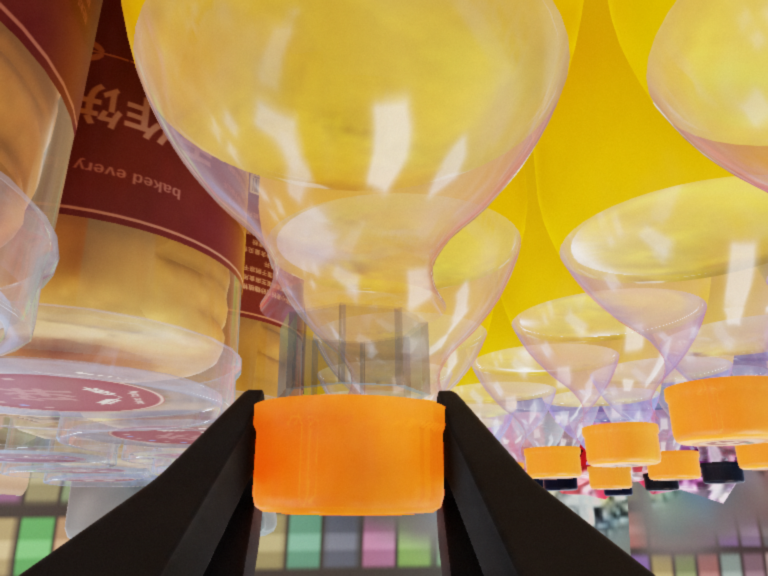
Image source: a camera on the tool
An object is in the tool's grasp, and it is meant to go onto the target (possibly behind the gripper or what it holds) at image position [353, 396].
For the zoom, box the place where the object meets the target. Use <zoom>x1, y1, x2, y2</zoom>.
<zoom>190, 290, 460, 560</zoom>
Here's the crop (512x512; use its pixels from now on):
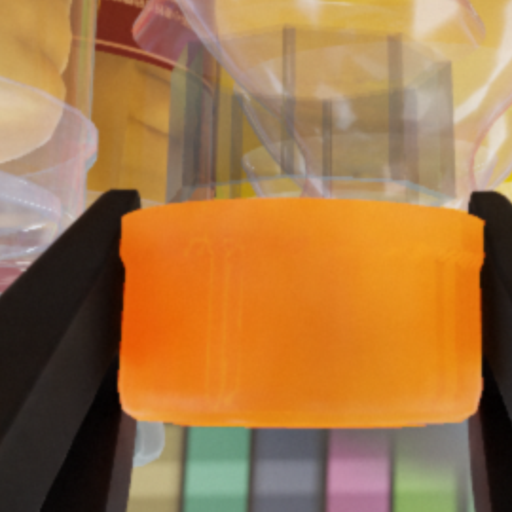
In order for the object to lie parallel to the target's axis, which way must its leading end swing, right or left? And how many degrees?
left, 1°
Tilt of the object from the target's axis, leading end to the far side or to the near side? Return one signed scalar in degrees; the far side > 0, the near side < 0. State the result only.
-1
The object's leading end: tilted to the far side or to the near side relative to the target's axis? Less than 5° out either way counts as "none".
none
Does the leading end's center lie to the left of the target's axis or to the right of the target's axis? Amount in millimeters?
0 mm
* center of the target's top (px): [309, 202]
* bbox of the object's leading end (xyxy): [121, 197, 485, 246]
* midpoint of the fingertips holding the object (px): [305, 239]
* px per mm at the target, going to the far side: 2.0
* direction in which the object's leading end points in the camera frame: [0.01, -0.95, 0.31]
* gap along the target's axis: 2 mm
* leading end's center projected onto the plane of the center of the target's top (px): [304, 198]
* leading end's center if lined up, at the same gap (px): [309, 229]
